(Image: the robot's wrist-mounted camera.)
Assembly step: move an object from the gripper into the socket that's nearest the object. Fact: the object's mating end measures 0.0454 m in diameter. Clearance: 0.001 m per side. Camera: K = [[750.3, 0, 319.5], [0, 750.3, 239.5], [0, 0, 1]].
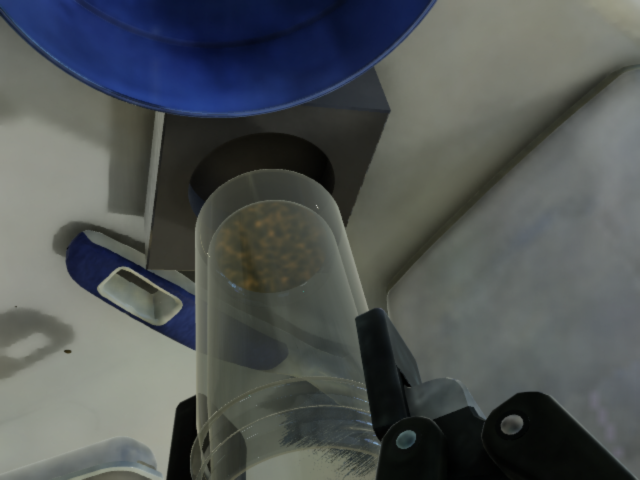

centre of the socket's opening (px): (262, 189)
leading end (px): (268, 229)
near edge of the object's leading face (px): (257, 167)
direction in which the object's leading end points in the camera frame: [-0.14, -0.57, 0.81]
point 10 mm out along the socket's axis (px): (266, 211)

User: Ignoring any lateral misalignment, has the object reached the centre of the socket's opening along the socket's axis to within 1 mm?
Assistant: no
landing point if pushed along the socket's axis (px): (262, 195)
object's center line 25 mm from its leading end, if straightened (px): (280, 292)

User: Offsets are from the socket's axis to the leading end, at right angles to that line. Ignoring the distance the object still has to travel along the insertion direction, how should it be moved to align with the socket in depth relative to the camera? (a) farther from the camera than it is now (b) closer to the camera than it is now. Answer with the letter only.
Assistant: b

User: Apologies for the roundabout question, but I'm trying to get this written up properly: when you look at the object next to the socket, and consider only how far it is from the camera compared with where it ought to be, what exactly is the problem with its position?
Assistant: It's too far from the camera

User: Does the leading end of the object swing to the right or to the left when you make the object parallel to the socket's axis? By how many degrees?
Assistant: left, 1.1°

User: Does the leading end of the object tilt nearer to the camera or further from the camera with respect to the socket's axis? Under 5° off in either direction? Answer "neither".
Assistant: further

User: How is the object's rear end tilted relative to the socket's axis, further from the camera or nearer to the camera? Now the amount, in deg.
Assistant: nearer, 12.8°
